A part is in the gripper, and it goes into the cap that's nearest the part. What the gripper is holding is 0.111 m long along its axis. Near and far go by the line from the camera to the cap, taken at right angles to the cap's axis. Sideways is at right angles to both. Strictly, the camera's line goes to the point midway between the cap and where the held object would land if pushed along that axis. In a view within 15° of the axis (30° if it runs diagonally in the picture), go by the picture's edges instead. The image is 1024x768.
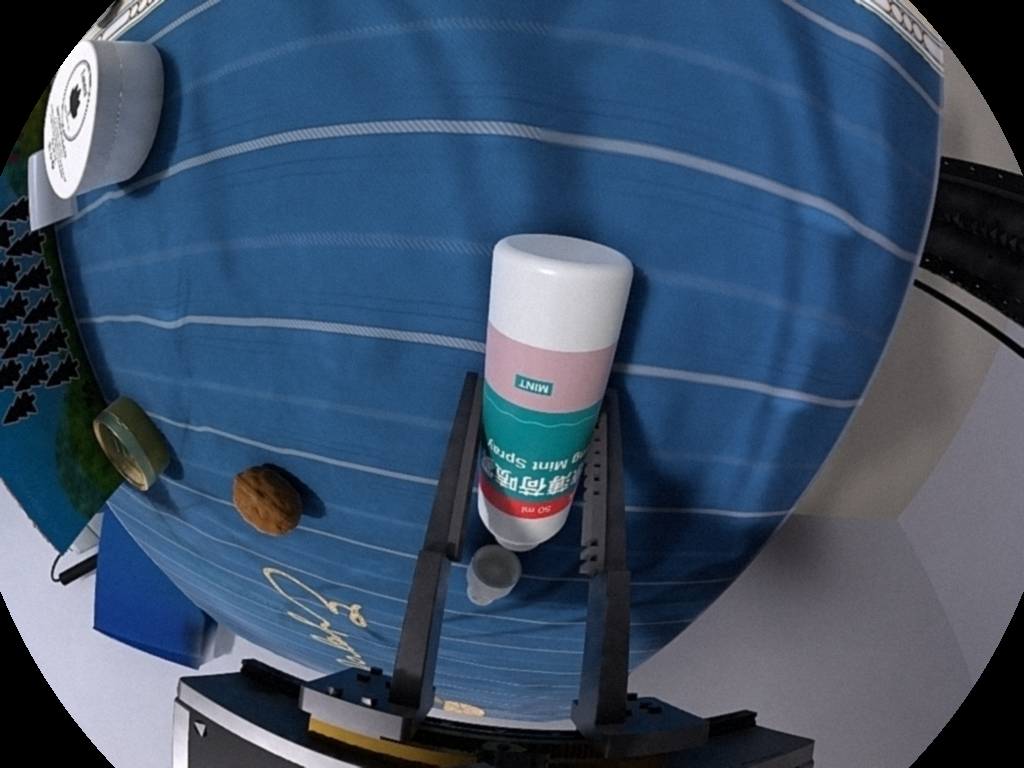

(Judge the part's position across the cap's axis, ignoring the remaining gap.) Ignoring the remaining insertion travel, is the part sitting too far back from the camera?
No.
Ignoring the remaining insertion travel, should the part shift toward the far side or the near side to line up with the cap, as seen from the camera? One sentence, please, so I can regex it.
It should shift toward the far side.
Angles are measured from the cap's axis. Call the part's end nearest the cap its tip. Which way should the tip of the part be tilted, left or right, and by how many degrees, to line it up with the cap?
Left, 11 degrees
